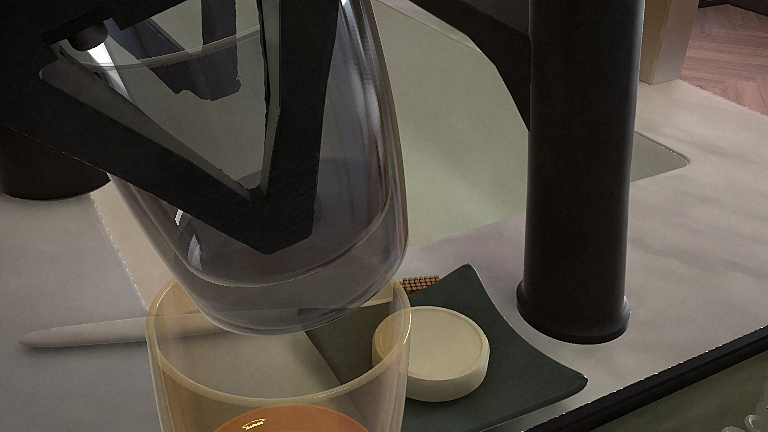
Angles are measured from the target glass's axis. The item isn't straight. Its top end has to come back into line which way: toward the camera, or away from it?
away
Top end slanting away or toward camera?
toward
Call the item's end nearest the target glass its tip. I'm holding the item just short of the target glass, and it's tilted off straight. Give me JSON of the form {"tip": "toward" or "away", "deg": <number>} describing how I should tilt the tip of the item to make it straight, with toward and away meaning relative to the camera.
{"tip": "toward", "deg": 5}
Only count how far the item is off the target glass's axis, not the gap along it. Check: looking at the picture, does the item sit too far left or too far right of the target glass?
Too far right
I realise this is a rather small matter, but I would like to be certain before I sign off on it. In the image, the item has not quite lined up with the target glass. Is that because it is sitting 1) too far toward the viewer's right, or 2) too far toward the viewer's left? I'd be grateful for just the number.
1
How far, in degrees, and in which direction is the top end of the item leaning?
15° to the left
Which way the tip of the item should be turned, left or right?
It should be turned to the left.
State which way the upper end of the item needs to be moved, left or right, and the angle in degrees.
Right, 15 degrees
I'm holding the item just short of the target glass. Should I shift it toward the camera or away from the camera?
I should shift it toward the camera.
